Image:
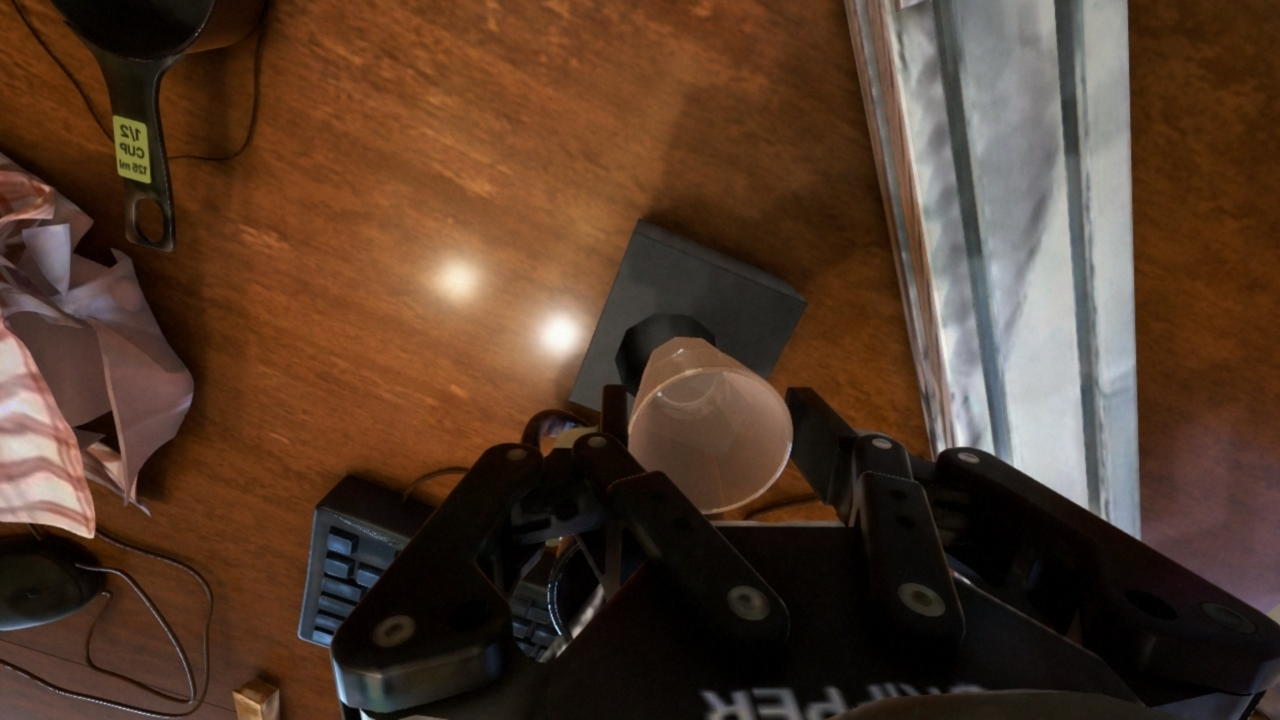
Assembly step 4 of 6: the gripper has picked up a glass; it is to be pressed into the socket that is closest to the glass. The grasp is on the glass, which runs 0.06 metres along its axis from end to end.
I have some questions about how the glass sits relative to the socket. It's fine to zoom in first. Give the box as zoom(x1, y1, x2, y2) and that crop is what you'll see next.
zoom(590, 260, 870, 540)
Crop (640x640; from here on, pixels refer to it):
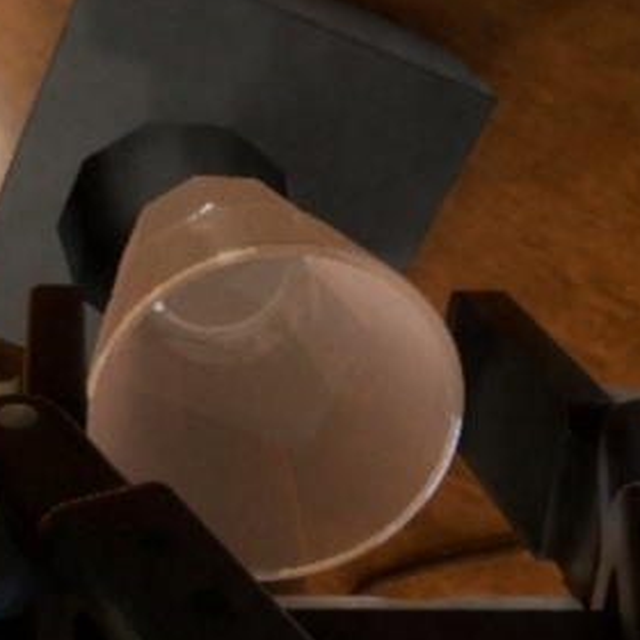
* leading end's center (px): x=215, y=261
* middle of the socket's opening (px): x=179, y=236
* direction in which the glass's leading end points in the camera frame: [-0.05, -0.35, 0.94]
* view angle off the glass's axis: 24°
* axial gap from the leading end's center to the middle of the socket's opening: 9 mm
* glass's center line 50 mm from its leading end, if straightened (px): x=229, y=394
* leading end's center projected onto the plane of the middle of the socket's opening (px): x=214, y=244
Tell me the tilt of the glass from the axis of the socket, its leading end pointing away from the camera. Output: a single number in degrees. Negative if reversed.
1
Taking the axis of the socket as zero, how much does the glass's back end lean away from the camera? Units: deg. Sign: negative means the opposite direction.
-1
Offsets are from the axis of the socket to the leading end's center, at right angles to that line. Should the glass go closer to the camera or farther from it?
Closer
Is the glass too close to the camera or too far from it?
Too far
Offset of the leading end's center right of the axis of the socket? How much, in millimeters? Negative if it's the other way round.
7
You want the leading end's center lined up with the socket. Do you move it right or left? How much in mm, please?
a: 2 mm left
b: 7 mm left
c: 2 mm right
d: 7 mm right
b
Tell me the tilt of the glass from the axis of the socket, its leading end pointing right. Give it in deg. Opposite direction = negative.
-6
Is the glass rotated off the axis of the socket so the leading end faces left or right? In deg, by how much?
left, 6°
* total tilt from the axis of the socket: 6°
